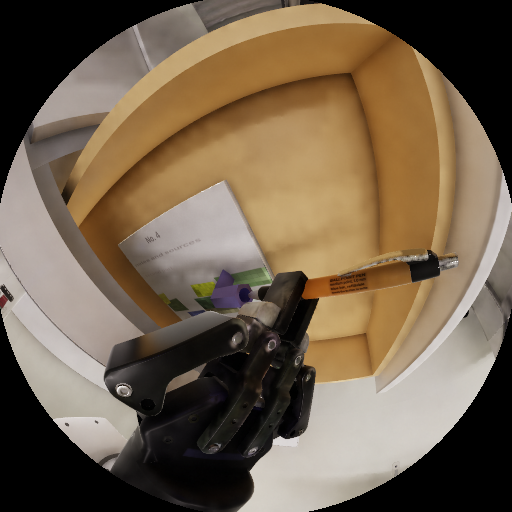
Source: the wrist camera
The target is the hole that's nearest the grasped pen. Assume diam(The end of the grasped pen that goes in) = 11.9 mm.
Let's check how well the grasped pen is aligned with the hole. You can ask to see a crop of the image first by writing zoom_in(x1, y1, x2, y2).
zoom_in(220, 230, 320, 330)
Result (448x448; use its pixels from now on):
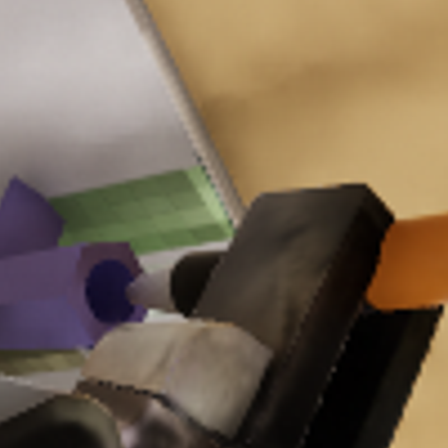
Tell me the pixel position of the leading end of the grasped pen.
x=133, y=292
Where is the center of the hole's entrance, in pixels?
x=112, y=292
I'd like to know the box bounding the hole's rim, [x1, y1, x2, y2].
[85, 259, 137, 326]
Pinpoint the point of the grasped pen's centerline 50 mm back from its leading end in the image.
x=358, y=269
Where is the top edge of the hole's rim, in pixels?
x=108, y=259
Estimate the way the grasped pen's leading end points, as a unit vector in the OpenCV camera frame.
[-0.64, 0.22, 0.74]
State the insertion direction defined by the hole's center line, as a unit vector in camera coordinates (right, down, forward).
[-0.68, 0.24, 0.69]
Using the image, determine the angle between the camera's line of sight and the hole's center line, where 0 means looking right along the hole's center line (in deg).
40 deg
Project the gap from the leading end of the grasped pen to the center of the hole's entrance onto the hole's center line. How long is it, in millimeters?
9.1 mm
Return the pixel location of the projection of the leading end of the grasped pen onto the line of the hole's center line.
x=144, y=288
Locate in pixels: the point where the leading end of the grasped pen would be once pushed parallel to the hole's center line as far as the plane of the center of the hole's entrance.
x=101, y=296
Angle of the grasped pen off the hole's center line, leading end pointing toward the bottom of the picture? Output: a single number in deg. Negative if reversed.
-1
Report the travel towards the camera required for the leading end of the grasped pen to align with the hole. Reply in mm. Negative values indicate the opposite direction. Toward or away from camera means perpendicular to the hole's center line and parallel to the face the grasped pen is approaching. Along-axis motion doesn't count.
-2.8
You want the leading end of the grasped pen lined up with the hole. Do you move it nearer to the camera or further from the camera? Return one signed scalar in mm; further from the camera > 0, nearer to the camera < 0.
2.8
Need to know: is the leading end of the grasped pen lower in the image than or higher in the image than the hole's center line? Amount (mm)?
lower, 0.5 mm
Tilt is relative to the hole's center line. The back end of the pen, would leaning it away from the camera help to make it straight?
Yes
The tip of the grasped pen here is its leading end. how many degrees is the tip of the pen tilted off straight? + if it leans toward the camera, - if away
-4°
